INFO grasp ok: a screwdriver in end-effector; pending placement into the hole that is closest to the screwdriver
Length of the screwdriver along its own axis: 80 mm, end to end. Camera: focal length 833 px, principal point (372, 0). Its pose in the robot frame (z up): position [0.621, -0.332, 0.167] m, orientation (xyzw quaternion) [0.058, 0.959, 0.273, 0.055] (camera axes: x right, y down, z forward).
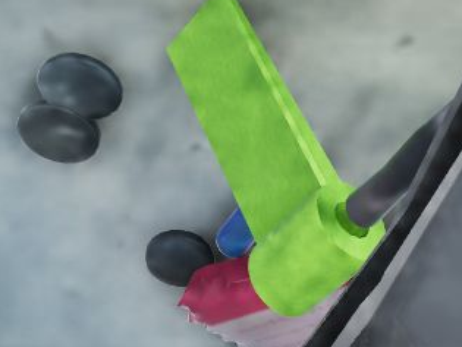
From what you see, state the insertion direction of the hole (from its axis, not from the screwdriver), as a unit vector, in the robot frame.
[0.73, 0.68, 0.00]
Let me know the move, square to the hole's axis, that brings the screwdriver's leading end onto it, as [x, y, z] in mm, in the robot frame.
[-2.7, 2.9, -6.3]
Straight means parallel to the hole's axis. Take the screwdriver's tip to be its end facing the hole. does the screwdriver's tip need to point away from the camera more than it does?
no
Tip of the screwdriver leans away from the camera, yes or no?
Yes
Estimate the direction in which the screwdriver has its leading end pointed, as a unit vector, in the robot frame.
[0.62, 0.75, -0.23]
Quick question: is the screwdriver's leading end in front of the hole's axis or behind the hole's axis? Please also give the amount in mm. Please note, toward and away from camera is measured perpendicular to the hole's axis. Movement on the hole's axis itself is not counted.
In front, 7 mm
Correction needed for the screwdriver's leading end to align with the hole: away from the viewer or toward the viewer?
Away
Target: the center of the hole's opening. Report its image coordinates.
(352, 219)
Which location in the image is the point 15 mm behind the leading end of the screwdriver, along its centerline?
(401, 176)
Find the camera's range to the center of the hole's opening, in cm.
17.8 cm
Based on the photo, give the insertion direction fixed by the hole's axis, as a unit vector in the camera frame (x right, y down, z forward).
[-0.63, 0.63, 0.45]
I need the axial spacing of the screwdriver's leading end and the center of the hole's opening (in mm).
9 mm
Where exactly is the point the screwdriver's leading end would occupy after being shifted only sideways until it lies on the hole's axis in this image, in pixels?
(380, 196)
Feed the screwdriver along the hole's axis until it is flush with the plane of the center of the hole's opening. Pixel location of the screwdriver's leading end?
(333, 233)
